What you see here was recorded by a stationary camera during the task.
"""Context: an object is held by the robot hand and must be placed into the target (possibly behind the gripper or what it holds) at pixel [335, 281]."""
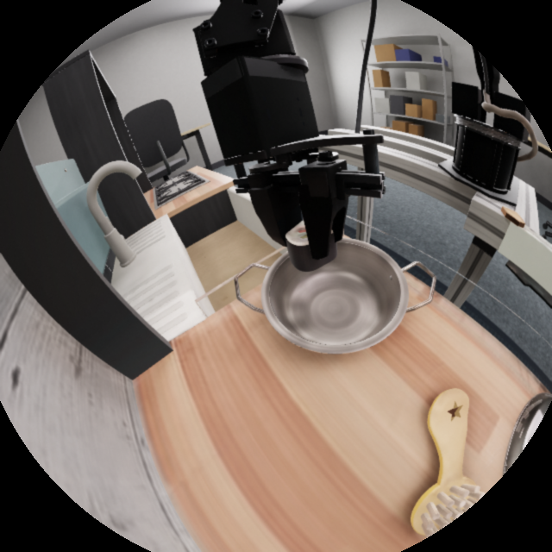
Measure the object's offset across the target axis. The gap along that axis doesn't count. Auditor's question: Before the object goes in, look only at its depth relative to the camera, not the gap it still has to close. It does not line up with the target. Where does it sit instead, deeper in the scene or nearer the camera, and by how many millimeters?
Deeper in the scene, 21.2 mm

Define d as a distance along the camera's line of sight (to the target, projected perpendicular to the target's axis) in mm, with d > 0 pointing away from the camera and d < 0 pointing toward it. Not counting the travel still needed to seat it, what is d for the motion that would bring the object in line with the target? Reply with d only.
-21.2

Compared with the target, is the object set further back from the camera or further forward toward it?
Further back

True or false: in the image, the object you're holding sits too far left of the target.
True

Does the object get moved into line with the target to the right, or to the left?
right

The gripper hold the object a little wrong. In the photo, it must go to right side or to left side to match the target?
Right side

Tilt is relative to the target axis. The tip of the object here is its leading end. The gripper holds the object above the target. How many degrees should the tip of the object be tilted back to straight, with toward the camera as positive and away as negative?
-7°

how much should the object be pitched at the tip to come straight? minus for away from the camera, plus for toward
-7°

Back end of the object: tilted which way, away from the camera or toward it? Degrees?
Away from the camera, 7°
